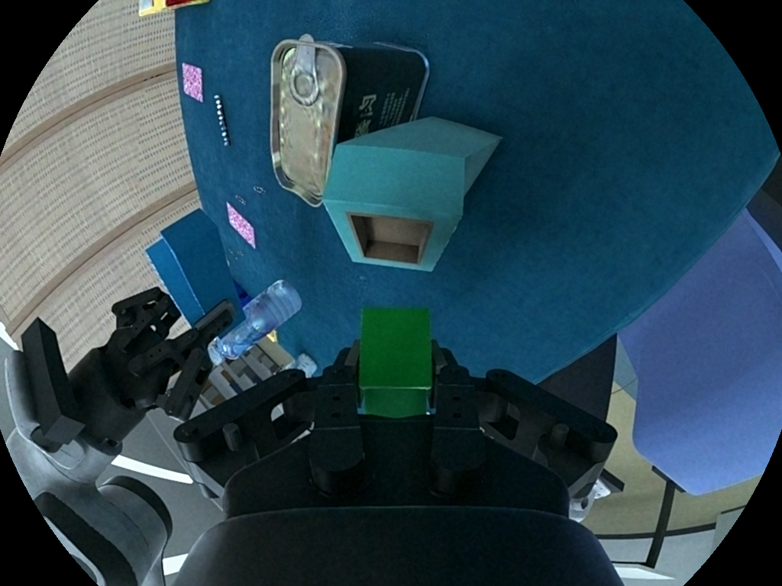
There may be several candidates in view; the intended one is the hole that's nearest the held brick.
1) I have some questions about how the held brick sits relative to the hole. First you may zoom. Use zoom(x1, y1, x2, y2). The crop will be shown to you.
zoom(210, 170, 520, 480)
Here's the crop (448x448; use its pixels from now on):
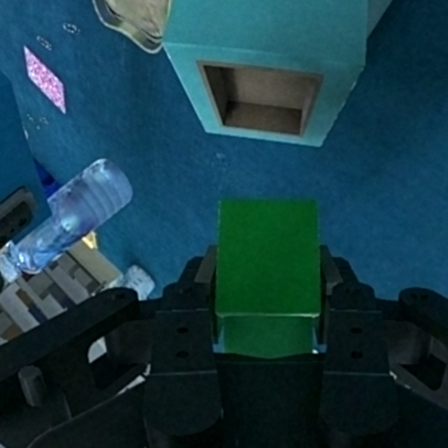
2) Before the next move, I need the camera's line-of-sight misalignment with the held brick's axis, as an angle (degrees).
74
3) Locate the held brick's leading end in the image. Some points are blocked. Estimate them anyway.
(268,226)
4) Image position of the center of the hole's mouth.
(260,106)
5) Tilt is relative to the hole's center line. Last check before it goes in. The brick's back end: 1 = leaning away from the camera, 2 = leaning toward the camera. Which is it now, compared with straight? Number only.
2
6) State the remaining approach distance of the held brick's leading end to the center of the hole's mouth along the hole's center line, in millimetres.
42.7 mm
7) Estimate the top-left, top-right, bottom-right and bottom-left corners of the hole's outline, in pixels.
(202,64), (317,78), (299,135), (223,125)
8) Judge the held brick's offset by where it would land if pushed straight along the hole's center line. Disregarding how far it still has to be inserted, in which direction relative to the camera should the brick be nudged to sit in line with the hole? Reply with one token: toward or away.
toward
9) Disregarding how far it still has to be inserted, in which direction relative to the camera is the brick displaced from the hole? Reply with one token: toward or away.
away
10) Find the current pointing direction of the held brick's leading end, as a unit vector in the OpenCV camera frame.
[0.01, -0.92, 0.38]
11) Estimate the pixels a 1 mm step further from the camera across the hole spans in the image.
0.9
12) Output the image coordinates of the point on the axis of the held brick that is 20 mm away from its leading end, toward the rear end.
(267,277)
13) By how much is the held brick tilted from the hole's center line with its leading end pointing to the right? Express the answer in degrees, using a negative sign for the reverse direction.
-7
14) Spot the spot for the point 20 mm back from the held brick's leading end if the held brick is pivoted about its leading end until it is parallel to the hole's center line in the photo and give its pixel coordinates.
(261,277)
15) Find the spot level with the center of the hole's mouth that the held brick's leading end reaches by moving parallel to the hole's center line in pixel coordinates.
(281,119)
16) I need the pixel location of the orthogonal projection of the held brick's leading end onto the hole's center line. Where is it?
(244,221)
